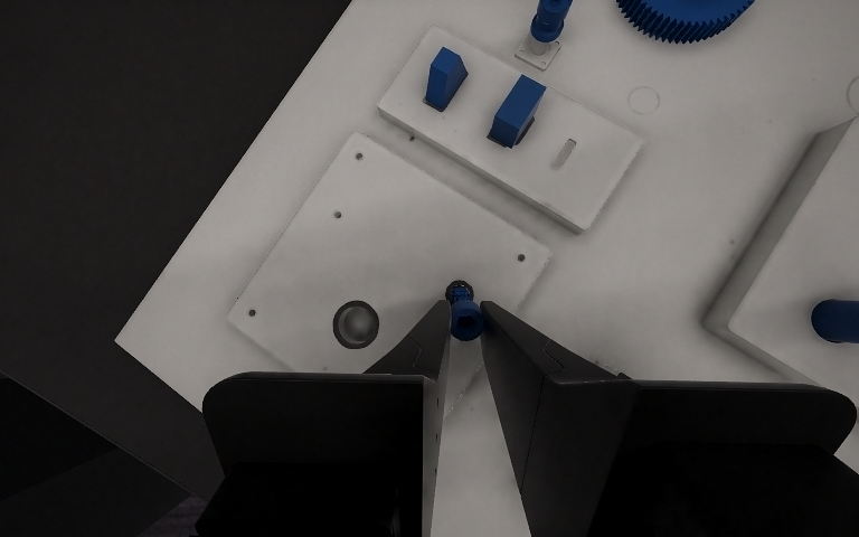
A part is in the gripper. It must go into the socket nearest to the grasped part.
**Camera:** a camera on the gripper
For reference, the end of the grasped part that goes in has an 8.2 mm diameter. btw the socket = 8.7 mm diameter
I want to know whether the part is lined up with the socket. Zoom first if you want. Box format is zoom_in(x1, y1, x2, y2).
zoom_in(400, 250, 520, 370)
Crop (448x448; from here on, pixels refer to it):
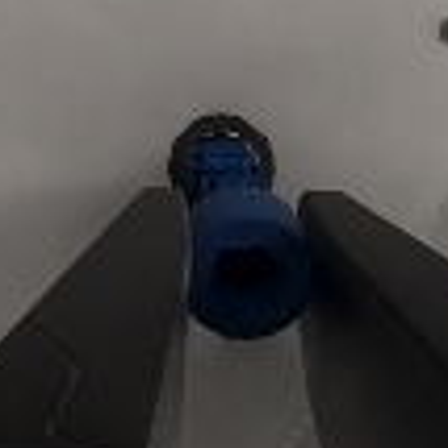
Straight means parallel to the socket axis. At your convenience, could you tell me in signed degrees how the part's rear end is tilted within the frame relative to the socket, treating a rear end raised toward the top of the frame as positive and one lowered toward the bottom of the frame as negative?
-21°
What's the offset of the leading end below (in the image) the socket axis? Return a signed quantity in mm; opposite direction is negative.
+0.4
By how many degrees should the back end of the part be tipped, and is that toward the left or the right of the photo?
3°, toward the left.
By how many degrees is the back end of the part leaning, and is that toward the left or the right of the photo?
3°, toward the right.
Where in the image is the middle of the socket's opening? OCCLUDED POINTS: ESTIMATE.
(221, 167)
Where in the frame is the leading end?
(222, 170)
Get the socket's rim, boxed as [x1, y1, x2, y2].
[184, 130, 258, 203]
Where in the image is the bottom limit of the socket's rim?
(221, 204)
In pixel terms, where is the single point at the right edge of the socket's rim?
(258, 167)
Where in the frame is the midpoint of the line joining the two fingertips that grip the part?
(224, 237)
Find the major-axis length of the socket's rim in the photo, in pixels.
74 px
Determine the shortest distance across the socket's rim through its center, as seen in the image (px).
72 px
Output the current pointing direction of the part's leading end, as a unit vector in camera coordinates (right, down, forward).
[0.02, -0.27, 0.96]
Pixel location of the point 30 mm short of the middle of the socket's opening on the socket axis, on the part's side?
(228, 165)
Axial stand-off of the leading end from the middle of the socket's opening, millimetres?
Unclear when looking along the axis: roughly 0 to 14 mm. A side view would help.
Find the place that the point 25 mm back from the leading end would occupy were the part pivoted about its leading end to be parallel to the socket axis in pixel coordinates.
(228, 169)
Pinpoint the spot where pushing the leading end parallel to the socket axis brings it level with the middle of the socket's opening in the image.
(221, 170)
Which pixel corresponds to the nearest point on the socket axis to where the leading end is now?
(222, 167)
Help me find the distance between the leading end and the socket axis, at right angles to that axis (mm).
0.4 mm
